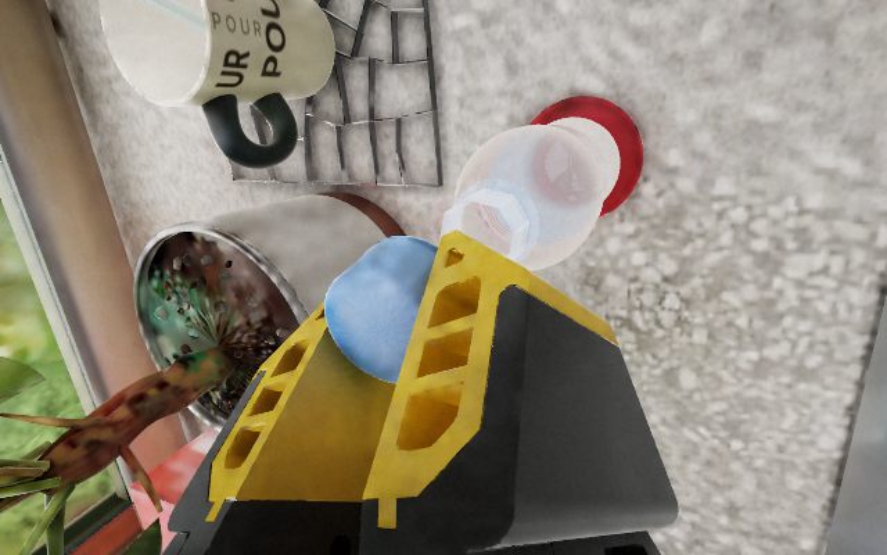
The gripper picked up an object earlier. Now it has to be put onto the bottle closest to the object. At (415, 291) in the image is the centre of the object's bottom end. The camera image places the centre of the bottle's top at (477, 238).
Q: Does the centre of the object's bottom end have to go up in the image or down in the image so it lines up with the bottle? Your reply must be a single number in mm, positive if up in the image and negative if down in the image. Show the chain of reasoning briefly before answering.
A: Leading end at (415, 291), bottle at (477, 238)
Gap along the axis ≈ 35.0 mm
Pushed straight on, it lands at (464, 254)
Its miss has a component of 17.1 px down in the image
Scale that way ≈ 3.0 px/mm
Offset = 17.1 / 3.0 = 5.7 mm
Answer: 5.7
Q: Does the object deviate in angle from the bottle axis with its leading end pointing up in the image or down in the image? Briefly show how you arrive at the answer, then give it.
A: Leading end at (415, 291)
10 mm back along its center line: (397, 312)
If it were straight, that would be at (397, 306)
The difference has a component of 6.1 px down in the image
At about 3.79 px/mm, that's 6.1 / 3.79 = 1.6 mm
Its back end leans asin(1.6 / 10) = 9° that way, so its leading end points up in the image
Answer: Up
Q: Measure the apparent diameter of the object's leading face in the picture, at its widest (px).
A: 125 px
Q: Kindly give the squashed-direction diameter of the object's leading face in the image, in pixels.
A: 93 px
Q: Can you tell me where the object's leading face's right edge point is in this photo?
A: (474, 302)
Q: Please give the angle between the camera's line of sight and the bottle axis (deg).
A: 24°
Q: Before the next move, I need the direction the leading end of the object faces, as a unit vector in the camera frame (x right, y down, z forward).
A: [0.40, -0.47, 0.79]
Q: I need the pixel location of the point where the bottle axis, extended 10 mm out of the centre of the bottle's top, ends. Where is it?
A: (466, 246)
